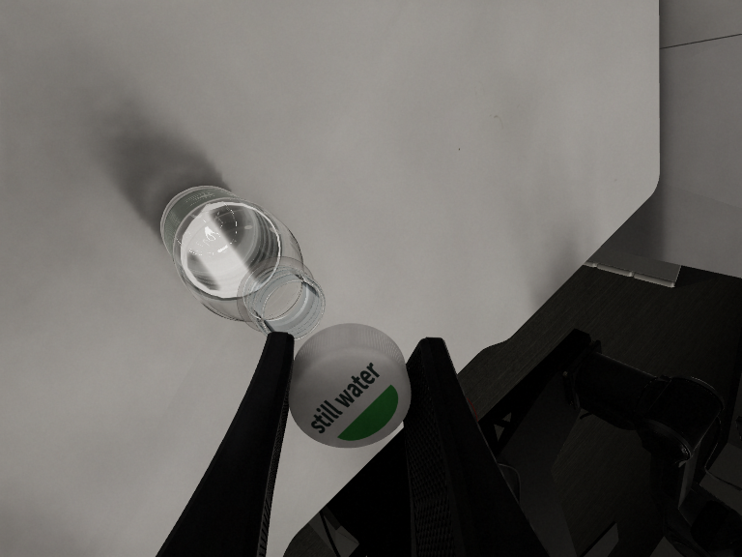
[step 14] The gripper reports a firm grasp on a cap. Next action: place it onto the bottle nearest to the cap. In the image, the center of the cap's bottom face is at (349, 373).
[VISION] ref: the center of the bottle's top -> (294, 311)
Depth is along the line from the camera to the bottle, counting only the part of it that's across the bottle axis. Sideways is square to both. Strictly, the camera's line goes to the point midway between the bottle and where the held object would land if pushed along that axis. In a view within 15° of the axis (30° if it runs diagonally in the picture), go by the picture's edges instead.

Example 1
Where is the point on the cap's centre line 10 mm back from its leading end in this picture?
(350, 396)
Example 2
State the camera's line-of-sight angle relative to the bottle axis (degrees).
30
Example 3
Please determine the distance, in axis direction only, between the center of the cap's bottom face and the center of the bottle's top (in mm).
42.0
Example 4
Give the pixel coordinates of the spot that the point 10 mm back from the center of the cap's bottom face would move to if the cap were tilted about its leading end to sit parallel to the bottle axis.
(368, 392)
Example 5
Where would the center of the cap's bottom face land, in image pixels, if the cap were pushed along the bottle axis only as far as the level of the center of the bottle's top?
(294, 318)
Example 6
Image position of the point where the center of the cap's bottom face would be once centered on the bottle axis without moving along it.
(350, 364)
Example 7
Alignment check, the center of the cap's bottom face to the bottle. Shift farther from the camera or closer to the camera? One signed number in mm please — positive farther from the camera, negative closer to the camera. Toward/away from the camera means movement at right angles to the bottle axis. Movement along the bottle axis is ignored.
-1.9
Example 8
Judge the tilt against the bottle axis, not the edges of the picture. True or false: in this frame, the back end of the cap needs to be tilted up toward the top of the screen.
True
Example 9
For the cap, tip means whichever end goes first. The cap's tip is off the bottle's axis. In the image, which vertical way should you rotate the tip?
Down
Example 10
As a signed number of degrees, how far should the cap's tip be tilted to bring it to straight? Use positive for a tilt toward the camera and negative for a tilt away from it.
+16°
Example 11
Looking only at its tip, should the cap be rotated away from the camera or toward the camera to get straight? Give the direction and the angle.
Toward the camera, 16°
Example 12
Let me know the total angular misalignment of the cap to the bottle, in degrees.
28
